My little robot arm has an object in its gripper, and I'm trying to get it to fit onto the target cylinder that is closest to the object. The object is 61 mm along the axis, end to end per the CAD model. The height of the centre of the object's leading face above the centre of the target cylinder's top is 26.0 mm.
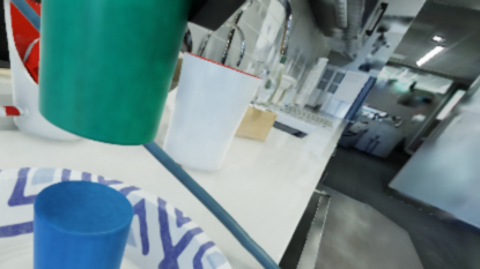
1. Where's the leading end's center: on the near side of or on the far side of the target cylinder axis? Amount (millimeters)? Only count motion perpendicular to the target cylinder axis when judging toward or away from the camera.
2.5 mm to the near side

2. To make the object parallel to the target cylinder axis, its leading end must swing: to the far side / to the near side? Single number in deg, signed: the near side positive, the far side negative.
-0.2

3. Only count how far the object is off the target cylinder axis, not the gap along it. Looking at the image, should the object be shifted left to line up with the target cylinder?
Yes
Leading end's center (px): (101, 123)
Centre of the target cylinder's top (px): (87, 202)
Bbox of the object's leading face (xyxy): [37, 103, 155, 147]
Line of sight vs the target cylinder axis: 56.4°
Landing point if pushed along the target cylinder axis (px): (89, 207)
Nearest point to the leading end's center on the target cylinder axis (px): (99, 119)
